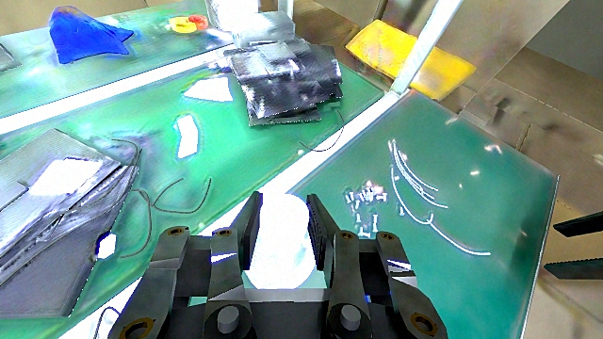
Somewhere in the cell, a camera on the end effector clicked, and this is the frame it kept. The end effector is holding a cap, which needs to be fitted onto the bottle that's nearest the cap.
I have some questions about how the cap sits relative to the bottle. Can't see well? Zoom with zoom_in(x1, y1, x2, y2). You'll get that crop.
zoom_in(230, 190, 330, 290)
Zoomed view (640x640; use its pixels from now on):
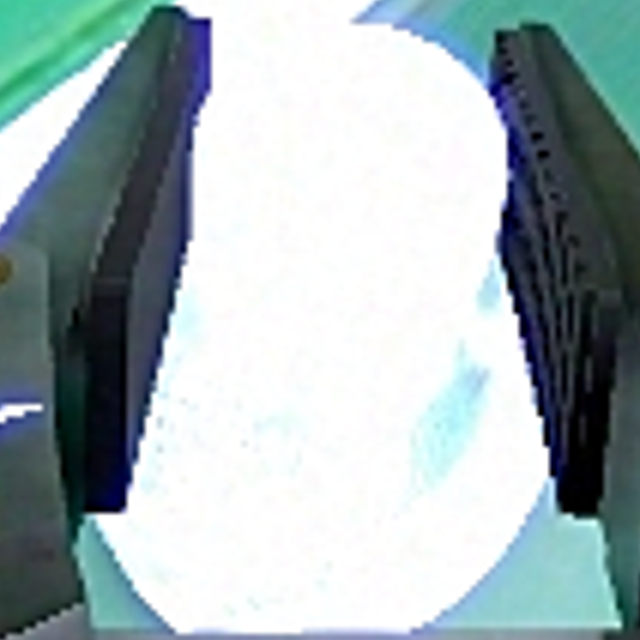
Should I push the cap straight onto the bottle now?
No. Swing the cap's upper end 13° toward the bottom of the picture, pivoting on its leading end. Shift the cap 2 mm to the right. Then push it straight on.
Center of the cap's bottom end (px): (345, 219)
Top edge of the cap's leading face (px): (350, 94)
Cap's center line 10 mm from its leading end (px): (349, 174)
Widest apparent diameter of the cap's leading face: 302 px
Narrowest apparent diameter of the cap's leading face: 272 px
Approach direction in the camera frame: [-0.12, 0.52, 0.84]
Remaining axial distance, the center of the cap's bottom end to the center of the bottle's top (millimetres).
Can't tell exactly when looking along the axis: about 11 to 31 mm. A look from the side would help.
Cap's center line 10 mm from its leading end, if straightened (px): (349, 193)
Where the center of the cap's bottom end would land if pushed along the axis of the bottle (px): (337, 274)
